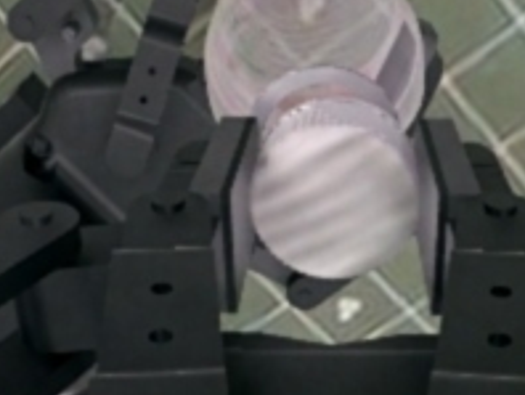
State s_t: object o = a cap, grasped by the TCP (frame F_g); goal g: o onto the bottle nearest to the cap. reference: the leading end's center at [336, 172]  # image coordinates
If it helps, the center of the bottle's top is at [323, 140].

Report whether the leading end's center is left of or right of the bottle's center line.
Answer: Right

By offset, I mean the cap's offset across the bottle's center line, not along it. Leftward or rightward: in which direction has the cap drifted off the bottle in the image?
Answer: Rightward
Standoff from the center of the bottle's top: 14.9 mm
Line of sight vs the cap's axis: 21°

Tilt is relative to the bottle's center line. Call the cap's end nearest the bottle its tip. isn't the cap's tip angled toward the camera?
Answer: no

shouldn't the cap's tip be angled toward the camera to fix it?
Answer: yes
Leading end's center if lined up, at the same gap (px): [327, 172]

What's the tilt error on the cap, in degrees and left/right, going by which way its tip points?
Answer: 4° right

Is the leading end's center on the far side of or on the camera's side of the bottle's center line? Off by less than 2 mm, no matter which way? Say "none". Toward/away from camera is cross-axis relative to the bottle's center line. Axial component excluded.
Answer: none
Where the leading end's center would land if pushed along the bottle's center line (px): [332, 141]
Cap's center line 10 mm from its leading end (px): [335, 192]
